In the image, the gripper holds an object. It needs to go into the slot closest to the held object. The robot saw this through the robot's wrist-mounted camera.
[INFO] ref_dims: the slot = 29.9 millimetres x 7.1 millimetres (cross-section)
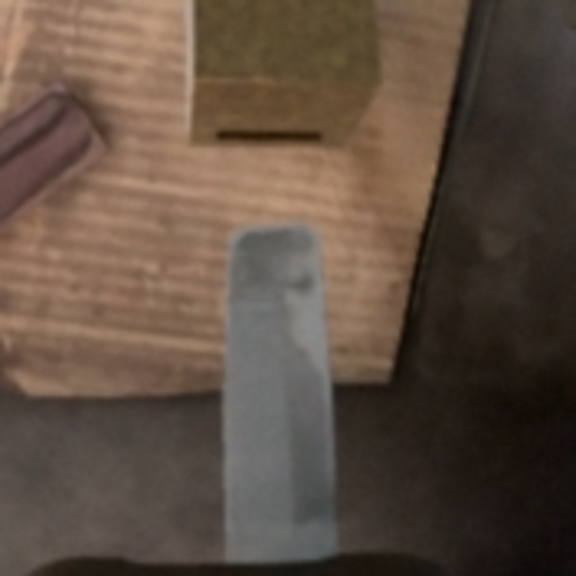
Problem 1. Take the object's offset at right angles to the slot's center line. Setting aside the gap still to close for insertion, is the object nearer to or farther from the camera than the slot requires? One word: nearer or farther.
nearer

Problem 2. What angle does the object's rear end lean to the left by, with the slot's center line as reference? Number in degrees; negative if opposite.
0

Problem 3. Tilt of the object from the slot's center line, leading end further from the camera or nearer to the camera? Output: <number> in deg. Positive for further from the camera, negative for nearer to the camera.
5

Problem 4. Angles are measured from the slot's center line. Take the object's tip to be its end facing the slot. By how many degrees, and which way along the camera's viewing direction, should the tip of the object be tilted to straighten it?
5° toward the camera

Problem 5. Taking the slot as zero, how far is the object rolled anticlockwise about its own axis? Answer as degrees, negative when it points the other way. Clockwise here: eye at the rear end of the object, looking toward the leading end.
13

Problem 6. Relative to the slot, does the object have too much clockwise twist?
No.
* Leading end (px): (274,224)
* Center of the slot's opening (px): (270,135)
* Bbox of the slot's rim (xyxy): [214, 130, 326, 141]
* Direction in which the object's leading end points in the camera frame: [-0.02, -0.94, 0.33]
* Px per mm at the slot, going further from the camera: 1.4
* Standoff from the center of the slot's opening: 28 mm
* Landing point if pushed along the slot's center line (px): (270,122)
